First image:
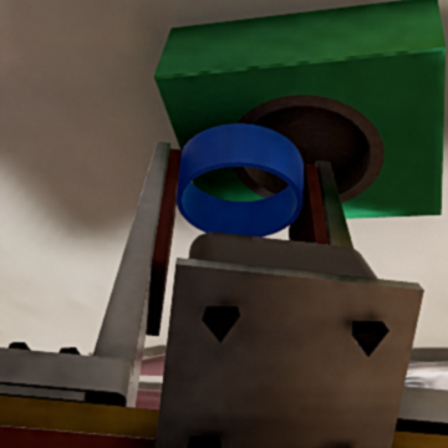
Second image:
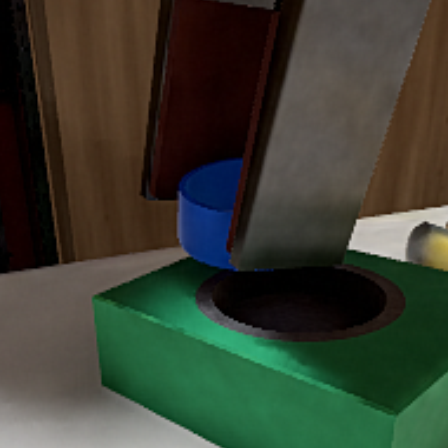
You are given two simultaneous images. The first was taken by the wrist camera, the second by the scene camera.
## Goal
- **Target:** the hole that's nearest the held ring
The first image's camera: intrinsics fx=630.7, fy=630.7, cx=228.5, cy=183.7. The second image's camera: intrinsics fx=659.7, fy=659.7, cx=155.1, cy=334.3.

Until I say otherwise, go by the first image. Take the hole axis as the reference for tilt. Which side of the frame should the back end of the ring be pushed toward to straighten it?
Left
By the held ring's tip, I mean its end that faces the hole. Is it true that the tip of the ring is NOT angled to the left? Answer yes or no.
no
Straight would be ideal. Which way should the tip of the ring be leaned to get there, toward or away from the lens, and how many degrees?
Away from the lens, 4°
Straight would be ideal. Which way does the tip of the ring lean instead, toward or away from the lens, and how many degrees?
Toward the lens, 4°
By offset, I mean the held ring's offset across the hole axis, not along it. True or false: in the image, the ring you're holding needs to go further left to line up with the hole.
False
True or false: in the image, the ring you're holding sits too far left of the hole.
True
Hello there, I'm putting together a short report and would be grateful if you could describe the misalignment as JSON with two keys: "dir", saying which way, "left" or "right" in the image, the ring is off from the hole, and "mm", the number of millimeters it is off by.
{"dir": "left", "mm": 16.6}
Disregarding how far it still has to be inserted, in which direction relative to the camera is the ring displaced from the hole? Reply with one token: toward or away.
toward
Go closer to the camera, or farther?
Farther.
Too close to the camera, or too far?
Too close.
